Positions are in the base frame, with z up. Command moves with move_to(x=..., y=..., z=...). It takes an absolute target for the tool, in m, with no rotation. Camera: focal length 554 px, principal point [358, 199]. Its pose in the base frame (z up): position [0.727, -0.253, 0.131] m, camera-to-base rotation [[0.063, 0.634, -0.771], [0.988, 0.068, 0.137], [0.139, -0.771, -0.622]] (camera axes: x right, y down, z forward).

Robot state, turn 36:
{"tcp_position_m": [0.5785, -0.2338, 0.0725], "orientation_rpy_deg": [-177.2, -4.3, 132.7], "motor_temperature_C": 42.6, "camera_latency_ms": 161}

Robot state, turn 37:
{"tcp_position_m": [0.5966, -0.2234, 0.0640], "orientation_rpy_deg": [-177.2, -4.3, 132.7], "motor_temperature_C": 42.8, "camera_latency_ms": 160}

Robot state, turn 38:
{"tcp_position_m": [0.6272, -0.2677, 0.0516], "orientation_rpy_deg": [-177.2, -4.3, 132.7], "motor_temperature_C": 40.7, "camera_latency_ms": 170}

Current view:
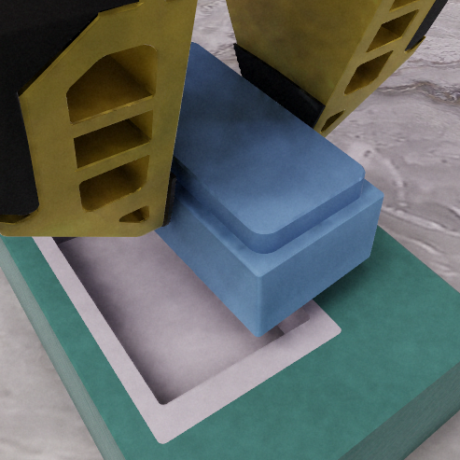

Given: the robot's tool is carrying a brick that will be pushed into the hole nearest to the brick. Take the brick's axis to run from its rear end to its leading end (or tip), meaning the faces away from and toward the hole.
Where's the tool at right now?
[0.6272, -0.2677, 0.0516]
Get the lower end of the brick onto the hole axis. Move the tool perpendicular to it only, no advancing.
move_to(x=0.6327, y=-0.2808, z=0.0516)
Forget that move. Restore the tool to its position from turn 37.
move_to(x=0.5966, y=-0.2234, z=0.0640)
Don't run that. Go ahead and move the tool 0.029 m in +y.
move_to(x=0.6272, y=-0.2387, z=0.0516)
